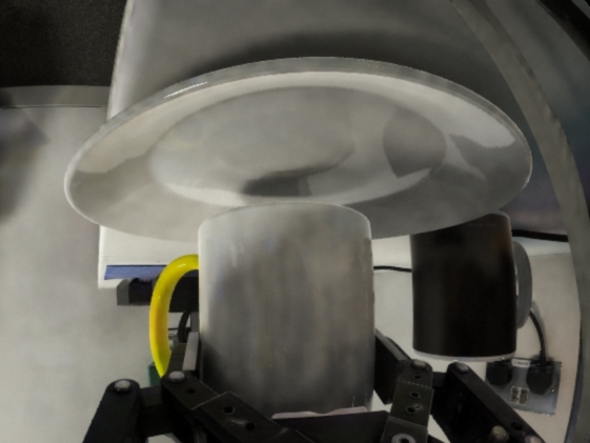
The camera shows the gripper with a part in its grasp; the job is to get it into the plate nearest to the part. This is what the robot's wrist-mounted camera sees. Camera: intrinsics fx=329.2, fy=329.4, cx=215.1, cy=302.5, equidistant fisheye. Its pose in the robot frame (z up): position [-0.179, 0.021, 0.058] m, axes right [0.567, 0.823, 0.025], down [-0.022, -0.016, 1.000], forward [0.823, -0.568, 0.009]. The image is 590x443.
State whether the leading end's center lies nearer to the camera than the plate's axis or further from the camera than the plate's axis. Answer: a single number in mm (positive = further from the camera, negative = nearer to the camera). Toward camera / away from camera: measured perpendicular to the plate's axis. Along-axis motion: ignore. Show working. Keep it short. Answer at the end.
Leading end at [284, 226], plate at [301, 210]
Gap along the axis ≈ 3.8 mm
Pushed straight in, it lands at [283, 218]
Its miss has a component of 8.1 px further from the camera
Scale that way ≈ 0.54 px/mm
Offset = 8.1 / 0.54 = 15.0 mm
=> 15.0

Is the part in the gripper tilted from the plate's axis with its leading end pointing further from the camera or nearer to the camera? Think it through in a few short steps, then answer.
If it were straight, the part would be seen about 78° from end-on
It's seen about 76° from end-on
Its back end leans 78 - 76 = 2° nearer to the camera, so its leading end points further from the camera
=> Further

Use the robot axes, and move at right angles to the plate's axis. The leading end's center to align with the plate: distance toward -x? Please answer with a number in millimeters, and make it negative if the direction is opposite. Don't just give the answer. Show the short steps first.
Move to the right ≈ 8.3 mm, along [0.35, 0.94, 0.00]
Move further from the camera ≈ -14.9 mm, along [0.94, -0.35, 0.00]
x: 8.3 × 0.35 + -14.9 × 0.94 = -11.1 mm
=> 11.1

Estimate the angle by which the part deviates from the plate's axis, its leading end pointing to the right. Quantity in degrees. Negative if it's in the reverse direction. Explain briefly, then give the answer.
Leading end at [284, 226]
50 mm back along its center line: [287, 332]
If it were straight, that would be at [287, 332]
The difference has a component of 0.0 px to the right
At about 2.13 px/mm, that's 0.0 / 2.13 = 0.0 mm
Its back end leans asin(0.0 / 50) = 0° that way
=> 0

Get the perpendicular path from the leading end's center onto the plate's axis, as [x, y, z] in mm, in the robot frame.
[-11.0, 13.0, 0.0]

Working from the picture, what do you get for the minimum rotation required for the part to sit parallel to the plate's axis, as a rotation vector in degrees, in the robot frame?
[1, 2, 0]
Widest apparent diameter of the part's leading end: 169 px
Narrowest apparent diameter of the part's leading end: 44 px
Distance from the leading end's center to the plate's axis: 17.1 mm
